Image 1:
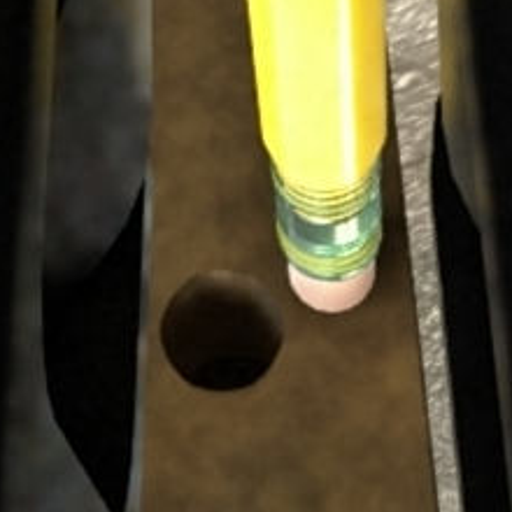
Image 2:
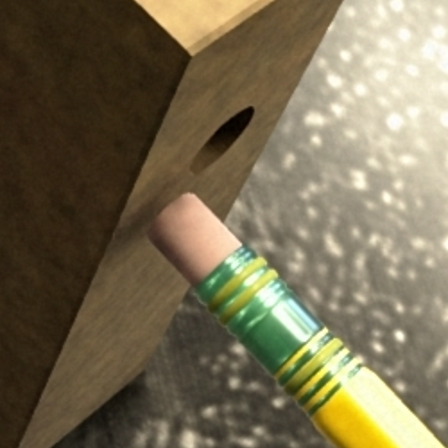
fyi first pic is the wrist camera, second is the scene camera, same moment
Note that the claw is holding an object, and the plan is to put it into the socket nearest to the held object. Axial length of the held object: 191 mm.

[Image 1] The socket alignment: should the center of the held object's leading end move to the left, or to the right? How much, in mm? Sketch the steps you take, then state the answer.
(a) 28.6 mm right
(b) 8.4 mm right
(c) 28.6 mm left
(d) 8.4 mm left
Leading end at (332, 274), socket at (221, 330)
Gap along the axis ≈ 1.5 mm
Pushed straight in, it lands at (332, 280)
Its miss has a component of 114.8 px to the right
Scale that way ≈ 13.62 px/mm
Offset = 114.8 / 13.62 = 8.4 mm
Answer: d

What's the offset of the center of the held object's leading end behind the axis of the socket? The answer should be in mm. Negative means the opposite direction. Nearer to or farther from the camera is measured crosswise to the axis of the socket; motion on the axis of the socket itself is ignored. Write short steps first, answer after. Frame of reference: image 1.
Image 1: leading end at (332, 274), socket at (221, 330)
Image 2: leading end at (166, 211), socket at (221, 141)
Let g be the gap along the axis, d the offset away from image 1's camera, and s the offset to the right in image 1
s ≈ 8.4 mm
In image 1 it looks 2.5 mm out along the axis: 0.27 g + 0.96 d - 0.08 s = 2.5
In image 2 it looks 0.9 mm out along the axis: 0.97 g + 0.18 d - 0.13 s = 0.9
Solving: g = 1.5 mm, d = 2.9 mm
Answer: +2.9

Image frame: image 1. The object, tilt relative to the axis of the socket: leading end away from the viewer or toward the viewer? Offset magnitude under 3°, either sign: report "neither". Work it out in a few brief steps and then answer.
If it were straight, the object would be seen about 16° from end-on
It's seen about 21° from end-on
Its rear end leans 21 - 16 = 5° away from the viewer, so its leading end points toward the viewer
Answer: toward
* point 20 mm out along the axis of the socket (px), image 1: (208, 249)
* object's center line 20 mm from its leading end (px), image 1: (326, 163)
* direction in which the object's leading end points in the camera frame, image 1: [0.03, 0.52, 0.85]
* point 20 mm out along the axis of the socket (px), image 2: (368, 283)
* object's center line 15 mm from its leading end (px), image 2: (274, 325)
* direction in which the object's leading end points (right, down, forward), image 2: [-0.69, -0.73, 0.01]
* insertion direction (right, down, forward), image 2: [-0.72, -0.69, 0.08]
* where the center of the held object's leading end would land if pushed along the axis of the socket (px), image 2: (155, 200)
